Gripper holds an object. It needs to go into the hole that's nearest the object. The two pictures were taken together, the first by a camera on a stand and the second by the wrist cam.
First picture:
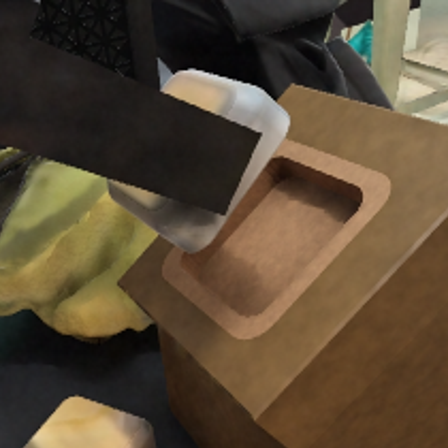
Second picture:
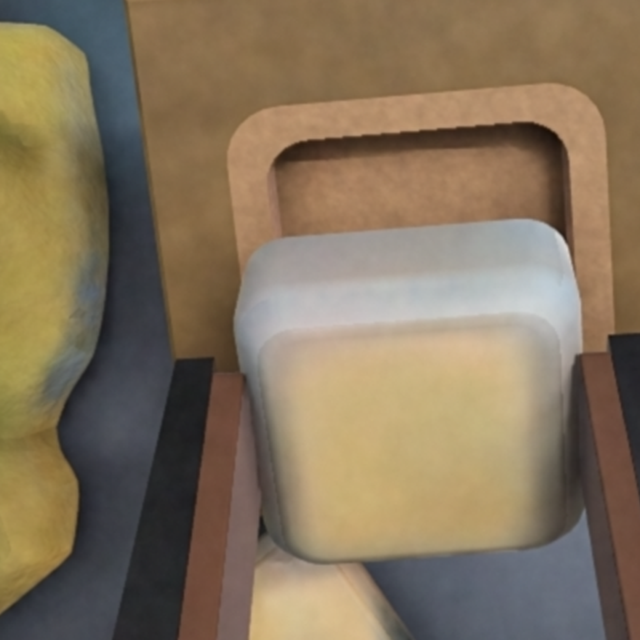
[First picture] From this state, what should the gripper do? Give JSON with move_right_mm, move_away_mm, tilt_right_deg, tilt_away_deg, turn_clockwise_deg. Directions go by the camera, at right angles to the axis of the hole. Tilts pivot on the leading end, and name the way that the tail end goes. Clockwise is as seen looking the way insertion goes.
{"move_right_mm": 0.2, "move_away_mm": -1.6, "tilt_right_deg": 8, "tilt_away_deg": 1, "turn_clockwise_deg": 0}
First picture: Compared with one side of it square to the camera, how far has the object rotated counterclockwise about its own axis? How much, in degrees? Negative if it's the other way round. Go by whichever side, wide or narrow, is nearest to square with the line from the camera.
6
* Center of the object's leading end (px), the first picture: (207, 171)
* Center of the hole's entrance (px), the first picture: (263, 231)
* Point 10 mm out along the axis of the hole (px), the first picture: (240, 206)
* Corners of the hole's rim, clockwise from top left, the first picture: (272, 151), (374, 192), (251, 325), (173, 263)
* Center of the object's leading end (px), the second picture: (414, 359)
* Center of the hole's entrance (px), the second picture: (426, 272)
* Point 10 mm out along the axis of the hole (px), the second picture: (427, 309)
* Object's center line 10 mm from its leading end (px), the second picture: (416, 422)
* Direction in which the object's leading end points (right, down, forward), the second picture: [0.00, -0.36, 0.93]
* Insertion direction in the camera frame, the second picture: [0.00, -0.22, 0.98]
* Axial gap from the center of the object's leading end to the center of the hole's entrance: 21.8 mm
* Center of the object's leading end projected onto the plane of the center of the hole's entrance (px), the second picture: (413, 272)
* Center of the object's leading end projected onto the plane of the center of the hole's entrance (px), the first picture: (259, 229)
